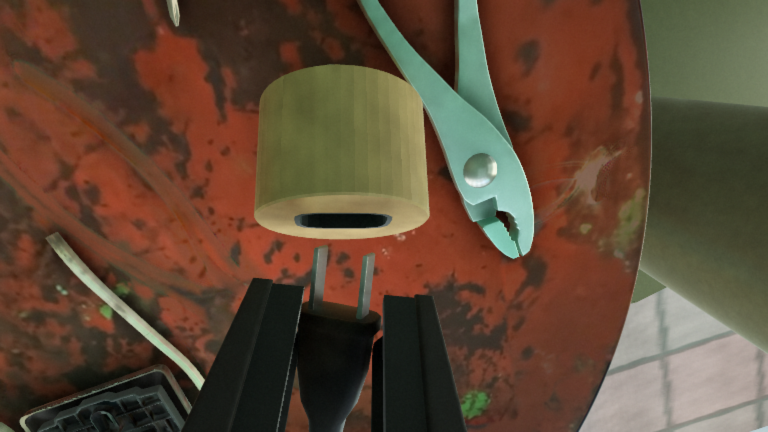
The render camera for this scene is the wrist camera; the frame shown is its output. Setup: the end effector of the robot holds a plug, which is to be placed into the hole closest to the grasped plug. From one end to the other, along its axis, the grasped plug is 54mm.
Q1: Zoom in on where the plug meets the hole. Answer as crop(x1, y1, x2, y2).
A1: crop(150, 82, 500, 432)
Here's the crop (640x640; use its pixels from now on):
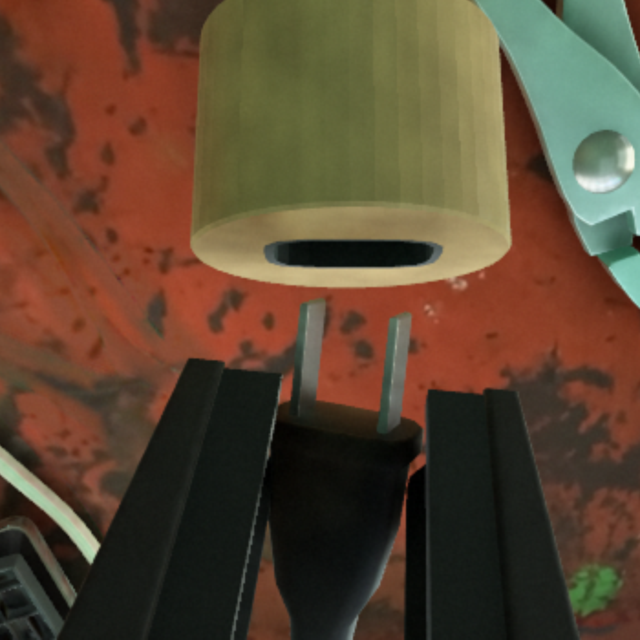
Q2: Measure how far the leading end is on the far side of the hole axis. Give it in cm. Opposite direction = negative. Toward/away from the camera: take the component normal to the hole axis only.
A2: -0.8
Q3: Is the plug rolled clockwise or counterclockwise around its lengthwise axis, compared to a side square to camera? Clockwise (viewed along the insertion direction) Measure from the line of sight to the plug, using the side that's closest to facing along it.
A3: Counterclockwise
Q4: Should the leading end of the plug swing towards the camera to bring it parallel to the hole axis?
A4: No
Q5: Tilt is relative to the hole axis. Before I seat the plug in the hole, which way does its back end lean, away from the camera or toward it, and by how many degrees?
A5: Away from the camera, by 20.1 degrees.
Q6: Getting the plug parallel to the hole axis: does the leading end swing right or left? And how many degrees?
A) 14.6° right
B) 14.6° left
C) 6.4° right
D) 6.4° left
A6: D
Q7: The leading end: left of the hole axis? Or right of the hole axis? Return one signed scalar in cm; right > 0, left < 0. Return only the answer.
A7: 0.0
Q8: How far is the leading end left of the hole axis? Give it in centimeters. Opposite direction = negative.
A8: 0.0
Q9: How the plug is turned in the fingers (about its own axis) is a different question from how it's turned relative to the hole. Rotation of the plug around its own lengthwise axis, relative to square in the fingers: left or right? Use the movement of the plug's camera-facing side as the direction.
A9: Left
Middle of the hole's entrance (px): (353,254)
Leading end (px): (356,307)
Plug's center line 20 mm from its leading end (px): (342,445)
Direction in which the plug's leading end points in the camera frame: [0.11, -0.99, -0.07]
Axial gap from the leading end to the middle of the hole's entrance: 1.0 cm
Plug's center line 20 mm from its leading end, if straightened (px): (357,454)
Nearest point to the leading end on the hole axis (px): (354,317)
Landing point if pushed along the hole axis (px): (356,240)
